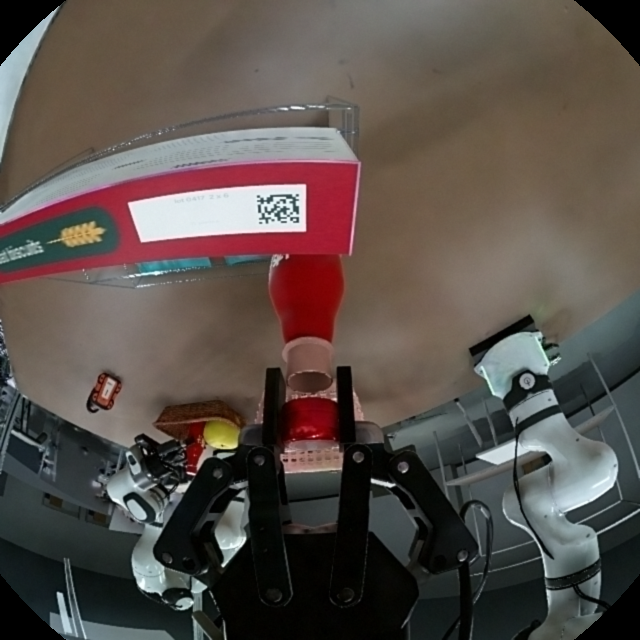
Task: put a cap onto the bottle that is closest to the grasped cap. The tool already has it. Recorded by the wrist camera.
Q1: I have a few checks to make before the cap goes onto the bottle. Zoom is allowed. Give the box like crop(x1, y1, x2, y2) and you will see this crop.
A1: crop(250, 360, 360, 470)
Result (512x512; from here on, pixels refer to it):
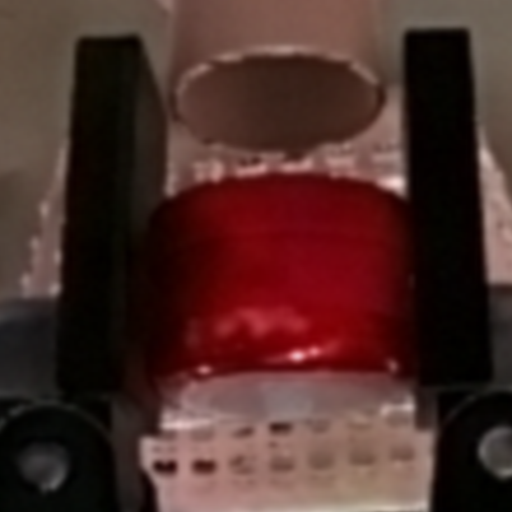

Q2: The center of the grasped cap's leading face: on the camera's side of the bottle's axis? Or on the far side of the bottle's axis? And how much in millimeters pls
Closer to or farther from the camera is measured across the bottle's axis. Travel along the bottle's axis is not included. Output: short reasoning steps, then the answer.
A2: Leading end at (281, 222), bottle at (277, 107)
Gap along the axis ≈ 12.8 mm
Pushed straight on, it lands at (278, 117)
Its miss has a component of 10.1 px away from the camera
Scale that way ≈ 4.51 px/mm
Offset = 10.1 / 4.51 = 2.2 mm
Final answer: 2.2 mm to the far side

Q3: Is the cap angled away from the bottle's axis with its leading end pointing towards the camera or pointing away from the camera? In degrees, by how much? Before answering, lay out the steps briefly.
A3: If it were straight, the cap would be seen about 65° from end-on
It's seen about 69° from end-on
Its tail end leans 69 - 65 = 4° away from the camera, so its leading end points towards the camera
Final answer: 4° towards

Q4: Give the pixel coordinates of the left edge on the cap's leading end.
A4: (147, 225)

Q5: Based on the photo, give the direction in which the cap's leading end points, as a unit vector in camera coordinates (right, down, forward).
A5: [-0.05, -0.78, 0.62]

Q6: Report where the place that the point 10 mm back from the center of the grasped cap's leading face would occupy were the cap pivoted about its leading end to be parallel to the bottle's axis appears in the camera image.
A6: (284, 310)

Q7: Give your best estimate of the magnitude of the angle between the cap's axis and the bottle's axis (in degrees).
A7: 4
